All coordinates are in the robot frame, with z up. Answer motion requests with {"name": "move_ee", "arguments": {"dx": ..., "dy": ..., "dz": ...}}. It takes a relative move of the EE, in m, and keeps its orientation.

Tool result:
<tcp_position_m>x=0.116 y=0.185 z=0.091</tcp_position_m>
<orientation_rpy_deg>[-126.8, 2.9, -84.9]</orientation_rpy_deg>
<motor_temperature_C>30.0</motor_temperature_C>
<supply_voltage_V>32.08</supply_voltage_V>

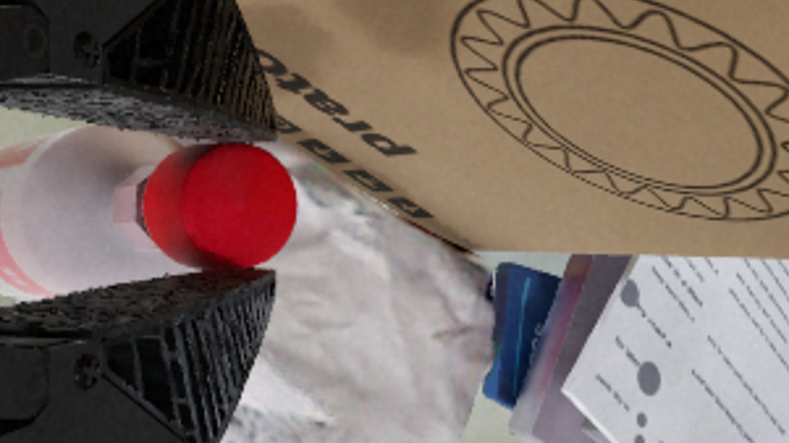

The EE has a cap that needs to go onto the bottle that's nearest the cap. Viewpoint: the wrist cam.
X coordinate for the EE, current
0.116 m

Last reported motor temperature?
30.0 C
